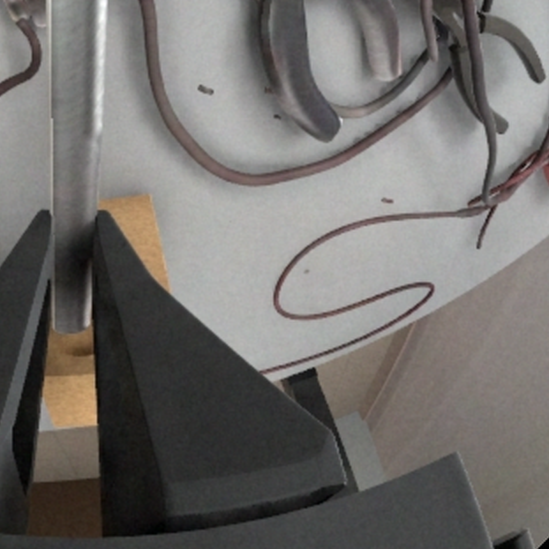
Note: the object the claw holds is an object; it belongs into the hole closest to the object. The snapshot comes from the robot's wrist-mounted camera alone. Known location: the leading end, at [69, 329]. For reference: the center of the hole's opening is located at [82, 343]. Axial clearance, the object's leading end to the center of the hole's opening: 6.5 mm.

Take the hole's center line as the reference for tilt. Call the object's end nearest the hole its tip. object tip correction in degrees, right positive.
8
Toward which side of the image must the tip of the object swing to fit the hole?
Right
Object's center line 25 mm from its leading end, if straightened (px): [56, 271]
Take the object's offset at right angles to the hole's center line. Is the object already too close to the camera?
No
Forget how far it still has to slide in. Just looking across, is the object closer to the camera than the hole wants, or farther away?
farther away
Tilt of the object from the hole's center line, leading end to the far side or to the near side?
Far side
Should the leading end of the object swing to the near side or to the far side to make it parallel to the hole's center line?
Near side
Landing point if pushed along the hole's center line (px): [72, 342]
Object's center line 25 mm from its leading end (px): [71, 276]
